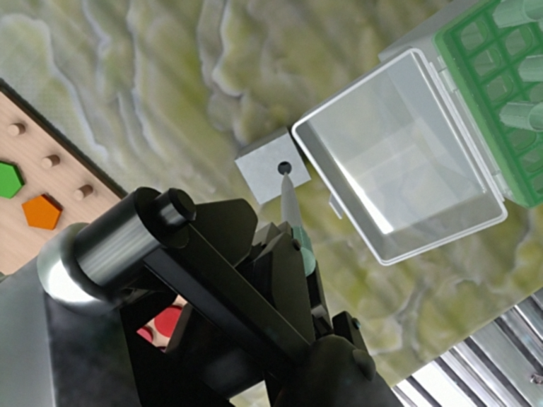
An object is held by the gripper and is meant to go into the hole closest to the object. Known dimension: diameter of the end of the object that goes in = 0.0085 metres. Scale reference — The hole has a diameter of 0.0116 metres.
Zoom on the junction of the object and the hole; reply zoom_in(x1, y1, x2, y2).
zoom_in(240, 120, 340, 220)
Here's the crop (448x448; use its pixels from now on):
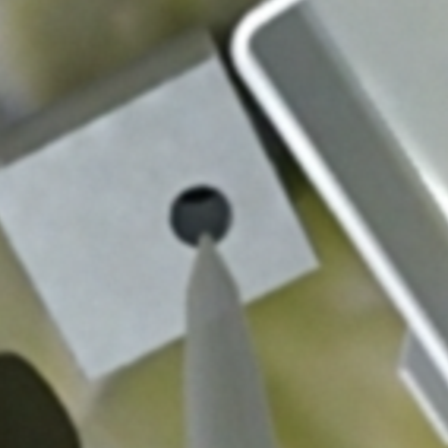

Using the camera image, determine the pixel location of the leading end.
[205, 239]

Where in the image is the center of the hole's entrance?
[201, 216]

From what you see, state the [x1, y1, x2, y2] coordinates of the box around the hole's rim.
[168, 184, 233, 248]

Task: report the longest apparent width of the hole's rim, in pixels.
65

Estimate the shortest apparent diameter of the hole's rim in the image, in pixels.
63

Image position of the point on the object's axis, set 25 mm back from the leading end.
[210, 275]

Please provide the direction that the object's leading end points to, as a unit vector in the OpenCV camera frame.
[0.01, -0.32, 0.95]

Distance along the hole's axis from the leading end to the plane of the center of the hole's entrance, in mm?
Hard to tell from nearly end-on: probably 1 to 32 mm. A look from the side would help.

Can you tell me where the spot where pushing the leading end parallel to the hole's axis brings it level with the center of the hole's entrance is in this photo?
[204, 231]

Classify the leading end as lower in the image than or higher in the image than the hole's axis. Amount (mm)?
3 mm lower

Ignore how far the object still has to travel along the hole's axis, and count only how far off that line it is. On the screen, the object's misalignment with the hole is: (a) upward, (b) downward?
(b) downward

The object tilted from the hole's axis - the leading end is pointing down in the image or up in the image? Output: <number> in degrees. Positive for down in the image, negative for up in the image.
-1
